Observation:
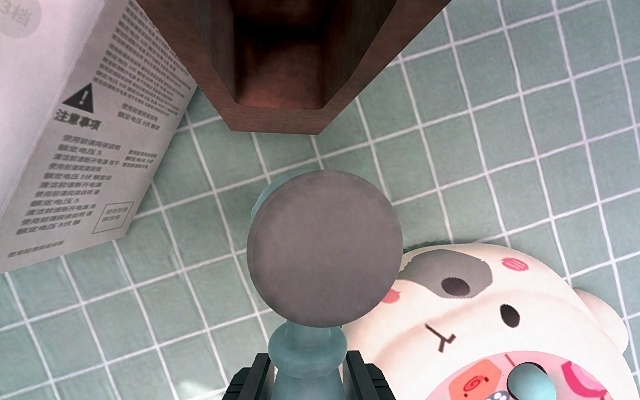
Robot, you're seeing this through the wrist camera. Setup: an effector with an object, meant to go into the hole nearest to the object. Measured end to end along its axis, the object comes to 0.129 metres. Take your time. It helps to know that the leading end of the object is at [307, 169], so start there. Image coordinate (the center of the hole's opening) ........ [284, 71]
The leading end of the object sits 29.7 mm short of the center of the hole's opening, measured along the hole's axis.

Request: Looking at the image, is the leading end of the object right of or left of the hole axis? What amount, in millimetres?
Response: right, 7 mm
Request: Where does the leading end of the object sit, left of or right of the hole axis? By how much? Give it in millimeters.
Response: right, 7 mm
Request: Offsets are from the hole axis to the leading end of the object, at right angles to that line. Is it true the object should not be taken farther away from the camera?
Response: Yes
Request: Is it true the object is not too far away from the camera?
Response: No
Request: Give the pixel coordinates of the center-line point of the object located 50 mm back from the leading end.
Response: [307, 311]
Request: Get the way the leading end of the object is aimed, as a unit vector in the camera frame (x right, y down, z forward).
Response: [0.01, -1.00, -0.08]
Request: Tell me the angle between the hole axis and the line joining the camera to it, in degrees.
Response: 66.6°
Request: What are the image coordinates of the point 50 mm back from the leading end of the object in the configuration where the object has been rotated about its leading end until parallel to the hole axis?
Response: [307, 312]
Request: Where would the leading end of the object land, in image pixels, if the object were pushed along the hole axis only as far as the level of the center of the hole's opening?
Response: [307, 79]
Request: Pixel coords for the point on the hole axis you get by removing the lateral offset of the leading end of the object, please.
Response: [284, 168]
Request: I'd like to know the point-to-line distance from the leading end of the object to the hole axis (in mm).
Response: 9 mm
